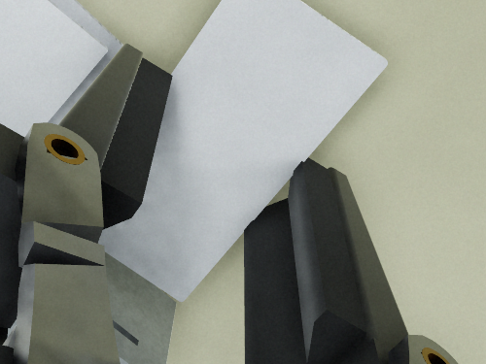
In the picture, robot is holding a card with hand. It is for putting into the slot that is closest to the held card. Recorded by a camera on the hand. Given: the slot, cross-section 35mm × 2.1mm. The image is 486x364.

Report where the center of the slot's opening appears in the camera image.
x=85, y=301

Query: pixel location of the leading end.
x=125, y=263

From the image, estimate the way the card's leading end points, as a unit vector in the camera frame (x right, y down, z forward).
[-0.50, 0.72, 0.48]

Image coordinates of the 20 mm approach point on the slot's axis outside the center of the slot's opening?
x=139, y=257

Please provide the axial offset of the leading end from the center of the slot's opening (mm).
11.2

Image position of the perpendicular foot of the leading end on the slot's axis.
x=114, y=277

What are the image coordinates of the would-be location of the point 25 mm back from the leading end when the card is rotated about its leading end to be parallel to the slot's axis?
x=196, y=205

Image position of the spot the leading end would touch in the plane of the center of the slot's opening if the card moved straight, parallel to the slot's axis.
x=96, y=287

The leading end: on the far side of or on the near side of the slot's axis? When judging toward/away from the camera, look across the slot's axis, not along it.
Far side

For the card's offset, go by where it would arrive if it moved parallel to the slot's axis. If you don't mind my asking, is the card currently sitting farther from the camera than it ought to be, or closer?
farther

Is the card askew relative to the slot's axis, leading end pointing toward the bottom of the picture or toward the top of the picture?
Down

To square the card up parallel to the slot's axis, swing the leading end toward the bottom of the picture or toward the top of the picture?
Up

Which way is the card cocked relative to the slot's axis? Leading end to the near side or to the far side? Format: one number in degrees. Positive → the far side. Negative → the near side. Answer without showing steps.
2

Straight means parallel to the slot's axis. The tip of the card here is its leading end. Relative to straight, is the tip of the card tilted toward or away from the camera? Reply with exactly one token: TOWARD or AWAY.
AWAY

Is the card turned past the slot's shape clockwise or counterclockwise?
clockwise

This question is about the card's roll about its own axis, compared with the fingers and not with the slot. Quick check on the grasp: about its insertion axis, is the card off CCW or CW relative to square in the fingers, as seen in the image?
CW

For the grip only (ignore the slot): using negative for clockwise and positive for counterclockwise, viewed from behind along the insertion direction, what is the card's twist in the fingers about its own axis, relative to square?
-7°
